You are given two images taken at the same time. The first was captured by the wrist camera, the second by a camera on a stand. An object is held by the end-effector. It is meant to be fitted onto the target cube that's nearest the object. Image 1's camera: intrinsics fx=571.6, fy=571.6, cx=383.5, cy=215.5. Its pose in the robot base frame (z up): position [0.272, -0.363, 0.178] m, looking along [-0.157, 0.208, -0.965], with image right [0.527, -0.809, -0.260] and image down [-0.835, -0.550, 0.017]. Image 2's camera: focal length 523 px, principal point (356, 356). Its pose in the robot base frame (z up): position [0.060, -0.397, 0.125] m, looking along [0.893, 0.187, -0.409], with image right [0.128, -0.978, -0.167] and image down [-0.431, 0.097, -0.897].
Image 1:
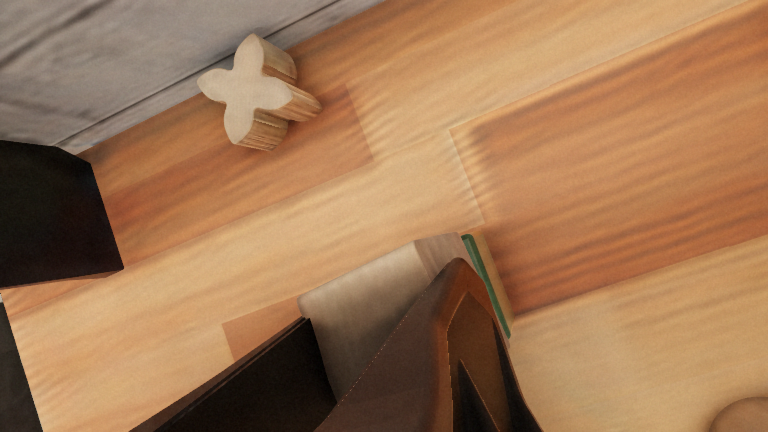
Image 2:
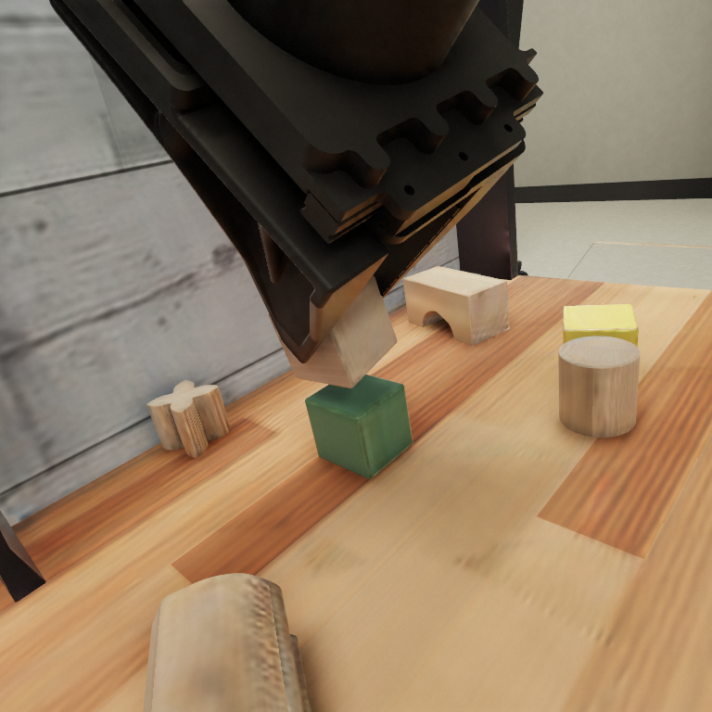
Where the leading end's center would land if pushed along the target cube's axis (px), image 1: (439, 301)
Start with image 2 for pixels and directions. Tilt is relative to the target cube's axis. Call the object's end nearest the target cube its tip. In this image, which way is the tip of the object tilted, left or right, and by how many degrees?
Right, 8 degrees
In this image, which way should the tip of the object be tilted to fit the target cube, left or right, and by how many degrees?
Left, 8 degrees
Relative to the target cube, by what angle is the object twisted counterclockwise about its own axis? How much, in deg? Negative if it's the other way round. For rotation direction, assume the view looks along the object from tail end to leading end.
4
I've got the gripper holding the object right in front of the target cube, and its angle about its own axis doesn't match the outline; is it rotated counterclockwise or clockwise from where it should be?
It's rotated 4° counterclockwise from where it should be.
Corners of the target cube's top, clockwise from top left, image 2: (302, 399), (351, 368), (405, 383), (356, 418)
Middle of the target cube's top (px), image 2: (353, 391)
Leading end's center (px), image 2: (347, 361)
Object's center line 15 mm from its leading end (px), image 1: (407, 323)
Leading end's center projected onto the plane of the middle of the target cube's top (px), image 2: (352, 390)
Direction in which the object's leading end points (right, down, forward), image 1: [0.42, -0.04, 0.91]
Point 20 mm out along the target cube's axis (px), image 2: (344, 345)
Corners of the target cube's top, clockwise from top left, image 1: (372, 268), (470, 231), (512, 340), (411, 372)
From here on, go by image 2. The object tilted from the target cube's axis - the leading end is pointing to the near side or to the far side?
Far side
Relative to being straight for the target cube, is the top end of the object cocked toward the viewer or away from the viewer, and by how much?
Toward the viewer, 5°
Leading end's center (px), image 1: (430, 310)
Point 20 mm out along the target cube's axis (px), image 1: (426, 317)
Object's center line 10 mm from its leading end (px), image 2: (338, 339)
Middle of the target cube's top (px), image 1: (440, 303)
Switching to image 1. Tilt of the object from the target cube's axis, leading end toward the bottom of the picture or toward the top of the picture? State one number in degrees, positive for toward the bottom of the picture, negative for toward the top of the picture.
-2
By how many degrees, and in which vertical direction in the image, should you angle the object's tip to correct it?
2° down
